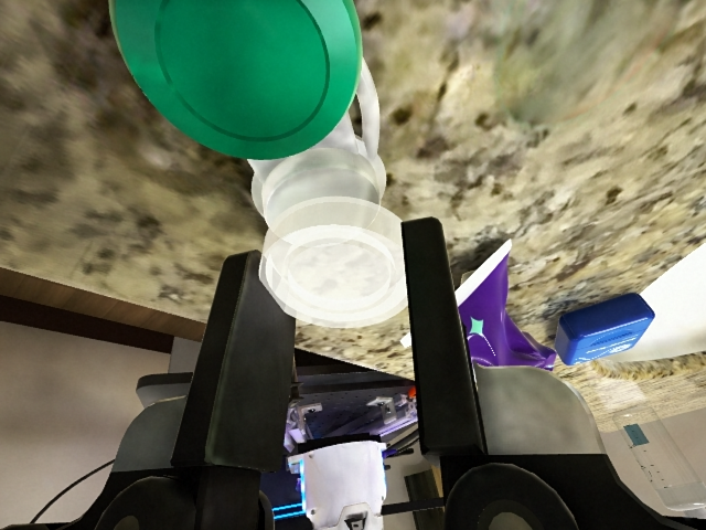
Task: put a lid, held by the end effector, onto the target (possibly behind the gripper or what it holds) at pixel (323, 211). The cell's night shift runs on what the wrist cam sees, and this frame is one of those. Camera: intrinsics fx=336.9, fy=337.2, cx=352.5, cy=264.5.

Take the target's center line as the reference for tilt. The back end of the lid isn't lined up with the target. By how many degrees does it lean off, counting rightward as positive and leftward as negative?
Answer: -10.6°

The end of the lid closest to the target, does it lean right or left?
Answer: It leans right.

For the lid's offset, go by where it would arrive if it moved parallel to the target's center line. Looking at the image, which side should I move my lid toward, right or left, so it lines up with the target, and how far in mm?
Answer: Left, 1.8 mm

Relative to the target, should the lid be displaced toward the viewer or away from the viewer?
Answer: Toward the viewer

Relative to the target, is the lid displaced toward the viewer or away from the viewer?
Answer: Away from the viewer

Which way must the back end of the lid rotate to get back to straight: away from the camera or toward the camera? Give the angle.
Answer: Away from the camera, 6.2°
